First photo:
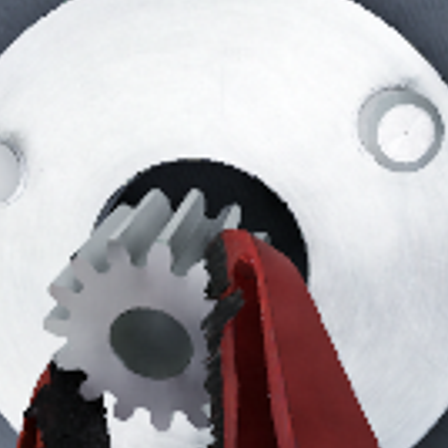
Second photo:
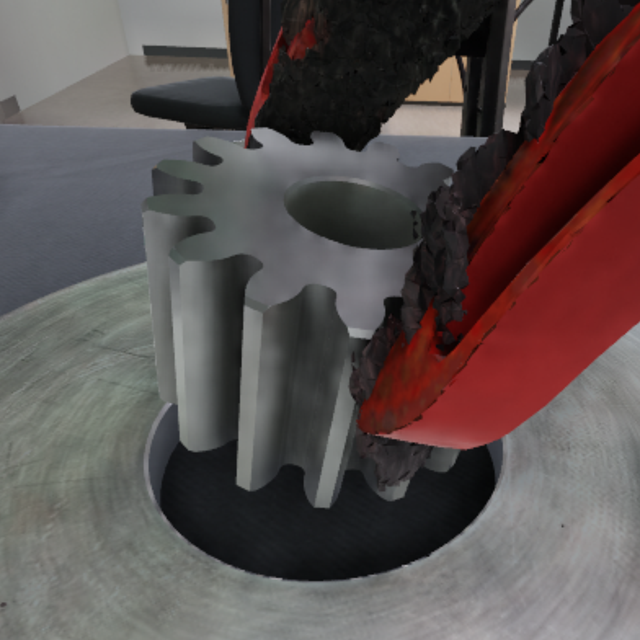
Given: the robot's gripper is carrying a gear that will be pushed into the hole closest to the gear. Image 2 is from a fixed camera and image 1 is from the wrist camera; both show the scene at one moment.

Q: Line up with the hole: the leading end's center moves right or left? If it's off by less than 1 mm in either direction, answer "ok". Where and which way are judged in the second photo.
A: ok

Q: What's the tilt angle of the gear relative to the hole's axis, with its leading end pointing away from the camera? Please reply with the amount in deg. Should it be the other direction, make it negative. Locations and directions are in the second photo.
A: 6.8

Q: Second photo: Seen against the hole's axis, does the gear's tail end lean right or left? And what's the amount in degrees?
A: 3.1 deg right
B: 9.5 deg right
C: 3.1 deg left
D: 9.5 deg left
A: B
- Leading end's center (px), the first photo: (185, 280)
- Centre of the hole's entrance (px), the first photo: (195, 270)
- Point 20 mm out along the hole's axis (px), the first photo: (175, 297)
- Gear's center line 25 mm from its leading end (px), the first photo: (150, 344)
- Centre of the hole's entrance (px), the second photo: (331, 426)
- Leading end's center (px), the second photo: (326, 378)
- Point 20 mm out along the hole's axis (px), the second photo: (326, 308)
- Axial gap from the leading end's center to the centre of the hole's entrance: 9.2 mm
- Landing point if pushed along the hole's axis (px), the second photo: (328, 427)
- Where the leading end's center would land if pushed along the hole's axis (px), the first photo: (193, 269)

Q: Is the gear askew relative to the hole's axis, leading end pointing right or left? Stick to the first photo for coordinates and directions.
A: Right

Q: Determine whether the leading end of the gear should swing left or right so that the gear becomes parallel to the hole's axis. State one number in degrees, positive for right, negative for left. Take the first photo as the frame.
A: -2.3
